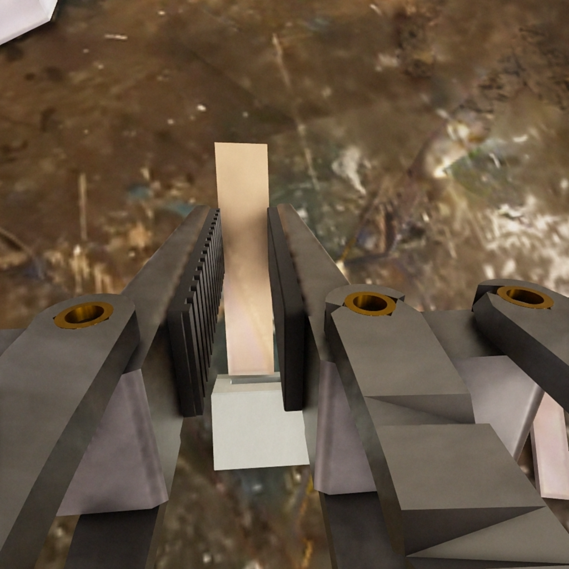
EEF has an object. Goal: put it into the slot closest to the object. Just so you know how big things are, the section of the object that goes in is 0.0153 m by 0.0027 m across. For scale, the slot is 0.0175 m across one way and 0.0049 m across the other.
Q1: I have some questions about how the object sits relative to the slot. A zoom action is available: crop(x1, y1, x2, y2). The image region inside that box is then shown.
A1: crop(160, 190, 370, 400)
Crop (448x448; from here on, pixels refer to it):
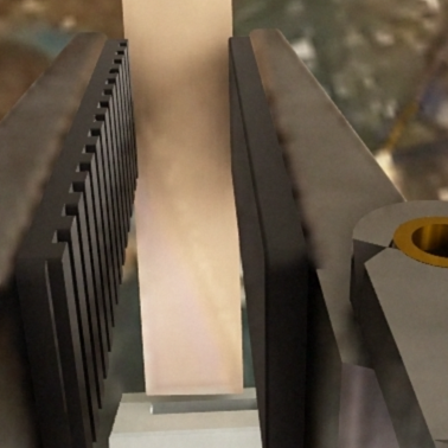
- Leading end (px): [195, 391]
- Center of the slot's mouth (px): [207, 406]
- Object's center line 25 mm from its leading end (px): [189, 237]
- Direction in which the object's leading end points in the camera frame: [0.02, 0.98, 0.17]
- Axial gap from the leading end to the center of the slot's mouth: 1.7 mm
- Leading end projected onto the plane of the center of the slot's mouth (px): [195, 402]
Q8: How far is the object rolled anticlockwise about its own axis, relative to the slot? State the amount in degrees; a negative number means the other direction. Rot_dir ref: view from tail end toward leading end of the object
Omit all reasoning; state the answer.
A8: -2
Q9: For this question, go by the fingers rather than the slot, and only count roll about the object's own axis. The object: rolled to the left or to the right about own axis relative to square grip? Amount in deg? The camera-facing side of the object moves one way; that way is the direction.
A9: 2° left
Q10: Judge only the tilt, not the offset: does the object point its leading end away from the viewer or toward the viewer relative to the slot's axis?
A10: Away
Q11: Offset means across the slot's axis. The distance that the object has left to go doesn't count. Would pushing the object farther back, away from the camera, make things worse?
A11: Yes
